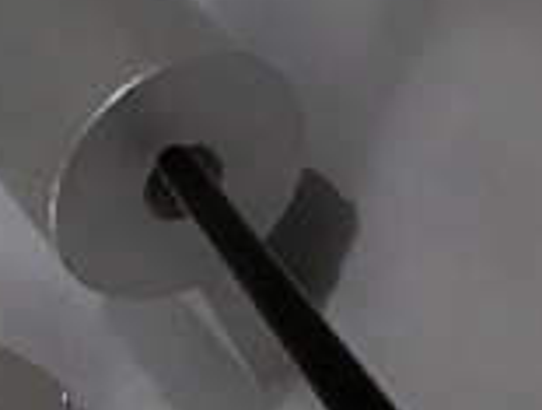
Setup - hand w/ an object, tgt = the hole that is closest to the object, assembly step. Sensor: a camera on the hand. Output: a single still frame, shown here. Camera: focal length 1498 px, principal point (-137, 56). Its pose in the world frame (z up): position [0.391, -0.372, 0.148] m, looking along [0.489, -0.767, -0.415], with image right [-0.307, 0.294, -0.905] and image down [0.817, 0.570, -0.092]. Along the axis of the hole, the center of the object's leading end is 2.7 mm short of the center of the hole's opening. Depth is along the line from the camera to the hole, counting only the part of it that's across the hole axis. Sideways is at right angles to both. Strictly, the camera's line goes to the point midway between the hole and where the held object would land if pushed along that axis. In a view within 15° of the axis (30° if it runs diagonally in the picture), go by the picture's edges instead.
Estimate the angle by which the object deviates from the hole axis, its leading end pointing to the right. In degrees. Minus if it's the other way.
5
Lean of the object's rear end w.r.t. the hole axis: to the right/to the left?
Left
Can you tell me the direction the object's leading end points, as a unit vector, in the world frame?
[0.13, -0.98, -0.15]
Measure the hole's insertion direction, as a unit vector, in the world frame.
[0.14, -0.99, 0.00]
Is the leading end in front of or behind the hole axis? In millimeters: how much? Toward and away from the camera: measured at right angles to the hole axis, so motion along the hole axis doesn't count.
In front, 7.1 mm
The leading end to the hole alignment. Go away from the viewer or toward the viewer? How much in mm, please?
Away, 7.1 mm
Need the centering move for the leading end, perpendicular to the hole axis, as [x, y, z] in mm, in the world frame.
[4.6, 0.6, -5.4]
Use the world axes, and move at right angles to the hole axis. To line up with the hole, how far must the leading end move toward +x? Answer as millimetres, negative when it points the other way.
4.6
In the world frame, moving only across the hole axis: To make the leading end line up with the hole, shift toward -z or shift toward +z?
-z
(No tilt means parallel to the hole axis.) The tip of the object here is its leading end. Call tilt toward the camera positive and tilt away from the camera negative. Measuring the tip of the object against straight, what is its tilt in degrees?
-7°
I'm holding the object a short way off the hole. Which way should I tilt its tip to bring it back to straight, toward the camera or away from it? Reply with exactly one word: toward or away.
toward
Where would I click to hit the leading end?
(171, 158)
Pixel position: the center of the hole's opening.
(183, 182)
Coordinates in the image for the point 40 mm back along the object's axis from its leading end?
(328, 367)
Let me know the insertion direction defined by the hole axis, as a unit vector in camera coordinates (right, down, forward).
[-0.33, -0.45, 0.83]
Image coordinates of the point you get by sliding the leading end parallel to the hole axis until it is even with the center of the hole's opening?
(160, 146)
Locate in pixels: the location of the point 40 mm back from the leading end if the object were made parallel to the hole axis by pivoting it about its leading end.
(380, 370)
